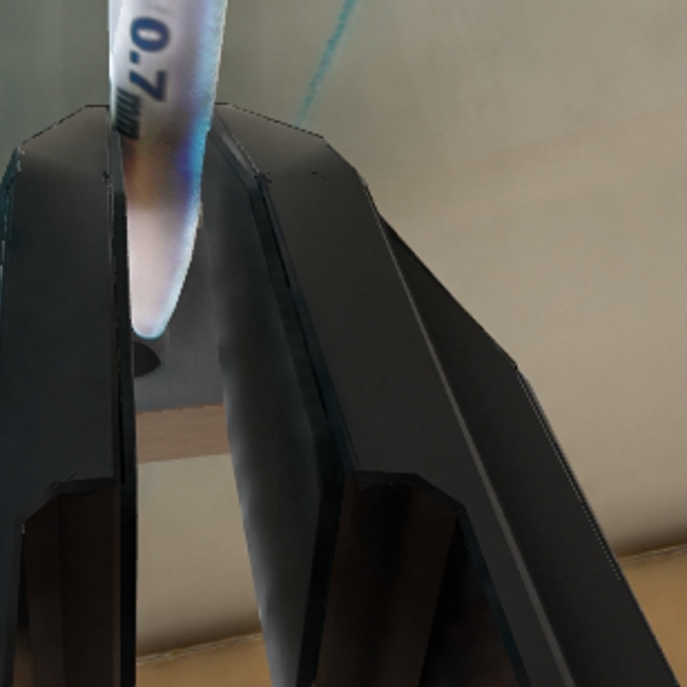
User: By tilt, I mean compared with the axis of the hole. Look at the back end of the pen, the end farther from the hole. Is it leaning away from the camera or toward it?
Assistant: Away
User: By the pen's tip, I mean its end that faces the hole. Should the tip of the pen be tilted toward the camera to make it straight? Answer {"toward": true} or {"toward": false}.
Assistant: {"toward": false}
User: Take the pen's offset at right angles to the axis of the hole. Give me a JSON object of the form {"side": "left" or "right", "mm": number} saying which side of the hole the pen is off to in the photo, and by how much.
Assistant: {"side": "right", "mm": 2}
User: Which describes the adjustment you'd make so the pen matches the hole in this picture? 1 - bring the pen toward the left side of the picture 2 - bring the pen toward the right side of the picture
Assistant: 1
